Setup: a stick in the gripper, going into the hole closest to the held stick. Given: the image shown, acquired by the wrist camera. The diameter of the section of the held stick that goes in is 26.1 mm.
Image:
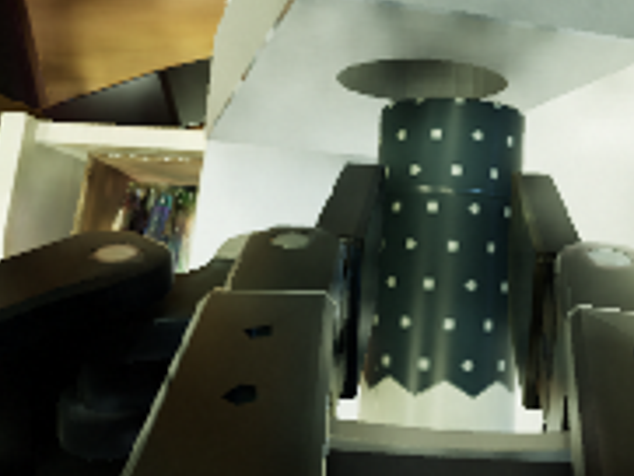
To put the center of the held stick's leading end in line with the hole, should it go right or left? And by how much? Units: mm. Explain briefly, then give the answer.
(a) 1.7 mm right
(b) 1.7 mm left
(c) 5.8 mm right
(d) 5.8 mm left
Leading end at [452, 112], hole at [422, 82]
Gap along the axis ≈ 6.0 mm
Pushed straight in, it lands at [453, 79]
Its miss has a component of 31.5 px right
Scale that way ≈ 5.47 px/mm
Offset = 31.5 / 5.47 = 5.8 mm
Final answer: d

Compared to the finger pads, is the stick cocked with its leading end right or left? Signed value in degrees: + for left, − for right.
1

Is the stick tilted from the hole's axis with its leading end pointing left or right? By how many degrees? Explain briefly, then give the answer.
Leading end at [452, 112]
50 mm back along its center line: [441, 409]
If it were straight, that would be at [445, 410]
The difference has a component of 4.0 px left
At about 6.1 px/mm, that's 4.0 / 6.1 = 0.7 mm
Its rear end leans asin(0.7 / 50) = 1° that way, so its leading end points right
Final answer: Right, 1 degree
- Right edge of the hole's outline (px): [507, 85]
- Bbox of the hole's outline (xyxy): [336, 58, 507, 102]
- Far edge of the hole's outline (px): [423, 102]
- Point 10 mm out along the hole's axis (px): [420, 136]
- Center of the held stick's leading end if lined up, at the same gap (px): [421, 114]
